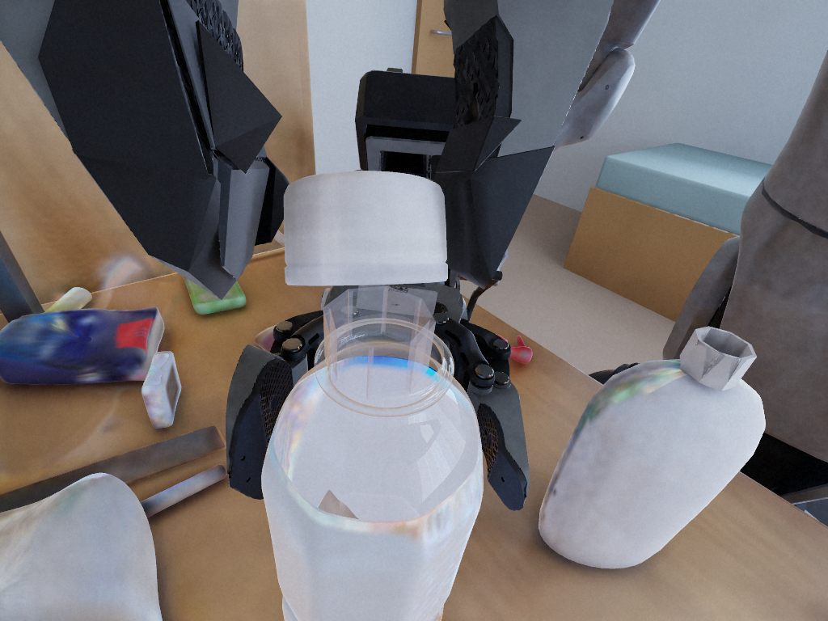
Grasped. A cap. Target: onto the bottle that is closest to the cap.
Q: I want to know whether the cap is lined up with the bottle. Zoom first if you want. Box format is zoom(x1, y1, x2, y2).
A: zoom(140, 80, 500, 440)
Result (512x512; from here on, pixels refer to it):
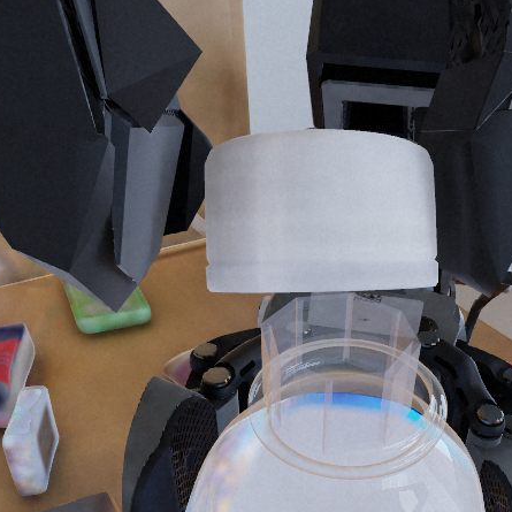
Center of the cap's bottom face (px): (325, 287)
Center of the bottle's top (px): (340, 333)
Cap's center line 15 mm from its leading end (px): (321, 171)
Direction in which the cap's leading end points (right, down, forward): [0.02, 0.99, 0.10]
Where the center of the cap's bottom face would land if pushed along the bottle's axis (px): (322, 357)
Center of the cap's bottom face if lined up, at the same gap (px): (344, 266)
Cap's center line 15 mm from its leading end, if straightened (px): (329, 178)
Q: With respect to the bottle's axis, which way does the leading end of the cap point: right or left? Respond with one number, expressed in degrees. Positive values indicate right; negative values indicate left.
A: 4.8
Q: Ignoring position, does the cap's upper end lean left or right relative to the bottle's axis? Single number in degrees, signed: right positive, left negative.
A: -4.8
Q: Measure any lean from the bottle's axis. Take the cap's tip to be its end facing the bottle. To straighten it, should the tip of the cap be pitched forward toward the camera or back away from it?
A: The tip should be pitched back away from the camera.
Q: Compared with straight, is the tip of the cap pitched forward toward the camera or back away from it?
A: The tip is pitched forward toward the camera.
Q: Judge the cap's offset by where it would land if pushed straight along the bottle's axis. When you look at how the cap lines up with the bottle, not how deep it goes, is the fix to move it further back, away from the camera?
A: Yes
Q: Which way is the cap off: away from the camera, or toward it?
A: toward
